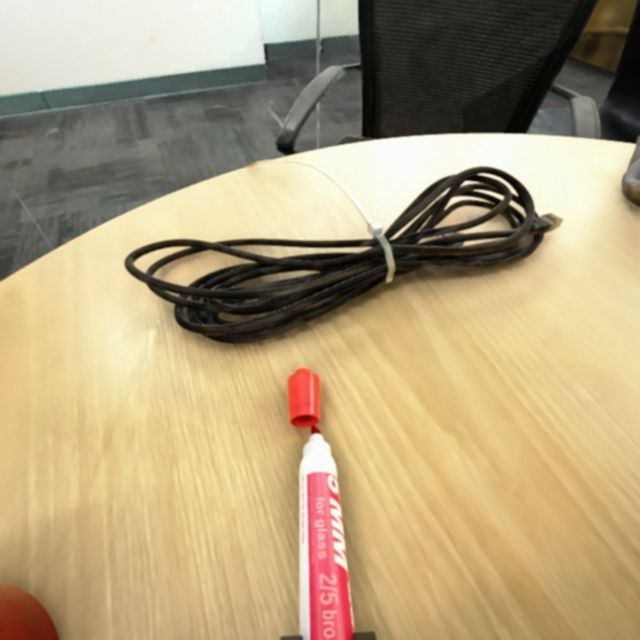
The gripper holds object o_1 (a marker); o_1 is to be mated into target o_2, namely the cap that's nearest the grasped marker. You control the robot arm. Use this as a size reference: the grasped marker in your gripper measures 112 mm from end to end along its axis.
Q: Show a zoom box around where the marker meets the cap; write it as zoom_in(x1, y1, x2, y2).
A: zoom_in(260, 390, 370, 500)
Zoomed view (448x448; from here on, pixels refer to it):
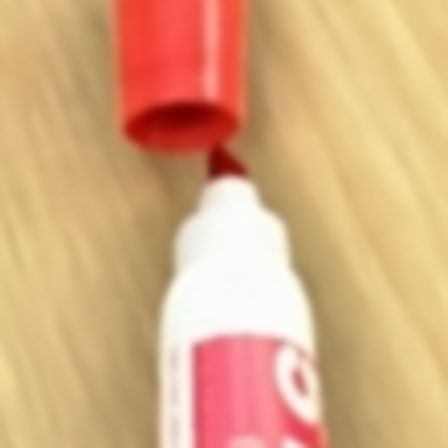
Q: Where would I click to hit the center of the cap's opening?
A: (181,127)
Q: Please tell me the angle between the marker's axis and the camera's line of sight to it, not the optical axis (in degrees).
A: 48.8 deg
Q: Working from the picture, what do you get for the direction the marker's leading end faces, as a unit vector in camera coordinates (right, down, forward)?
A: [-0.05, -0.54, 0.84]
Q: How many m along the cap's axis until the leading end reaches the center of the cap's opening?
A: 0.0019 m
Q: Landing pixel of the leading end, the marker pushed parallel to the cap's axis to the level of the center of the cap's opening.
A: (220,137)
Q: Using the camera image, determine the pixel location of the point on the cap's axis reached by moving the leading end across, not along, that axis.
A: (181,141)
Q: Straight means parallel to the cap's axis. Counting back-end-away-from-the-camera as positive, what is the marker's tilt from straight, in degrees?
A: -15.6 degrees
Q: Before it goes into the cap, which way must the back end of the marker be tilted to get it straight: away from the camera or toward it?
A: The back end must be tilted 15.6° away from the camera.
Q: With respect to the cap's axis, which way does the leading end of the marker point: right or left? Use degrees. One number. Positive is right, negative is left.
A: -0.4
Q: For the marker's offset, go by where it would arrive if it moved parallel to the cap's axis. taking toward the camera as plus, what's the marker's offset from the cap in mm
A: -3.0 mm
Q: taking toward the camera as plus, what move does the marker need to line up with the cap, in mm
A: +3.0 mm
